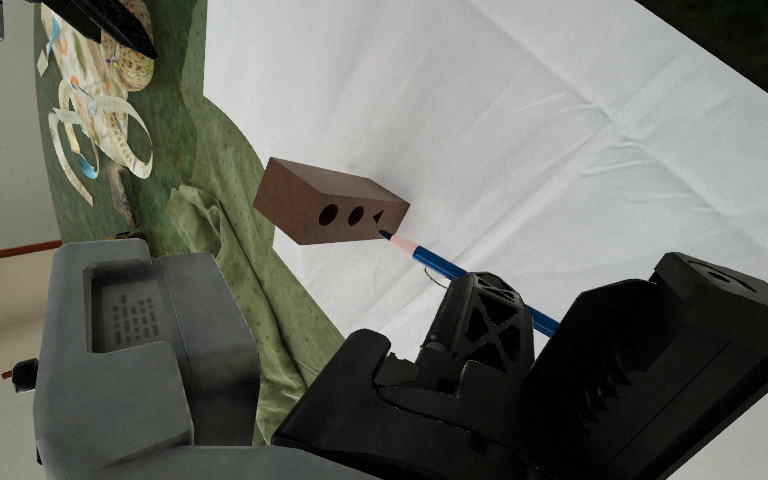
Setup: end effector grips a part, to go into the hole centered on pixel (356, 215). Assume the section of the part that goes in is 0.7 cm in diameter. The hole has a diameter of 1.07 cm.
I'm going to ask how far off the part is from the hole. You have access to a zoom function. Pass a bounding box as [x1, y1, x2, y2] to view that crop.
[350, 180, 450, 280]
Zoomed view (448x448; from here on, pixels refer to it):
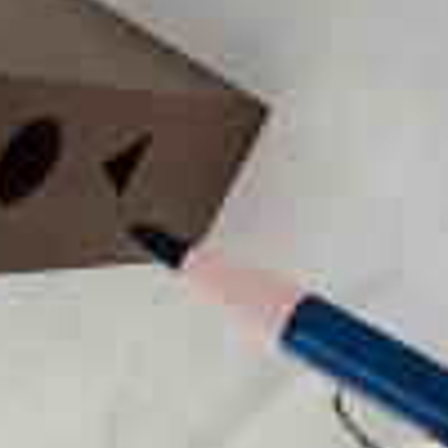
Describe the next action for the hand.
Swing the part's tail end 5° down in the image, pivoting on its leading end. Shift the part 8 mm towards the camera. Then push it straight in.
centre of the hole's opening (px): (27, 161)
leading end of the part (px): (130, 228)
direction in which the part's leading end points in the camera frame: [-0.80, -0.46, 0.38]
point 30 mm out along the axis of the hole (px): (246, 315)
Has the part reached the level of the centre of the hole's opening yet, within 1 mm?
no
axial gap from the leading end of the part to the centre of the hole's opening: 10 mm
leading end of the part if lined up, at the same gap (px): (99, 212)
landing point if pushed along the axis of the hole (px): (60, 179)
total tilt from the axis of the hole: 5°
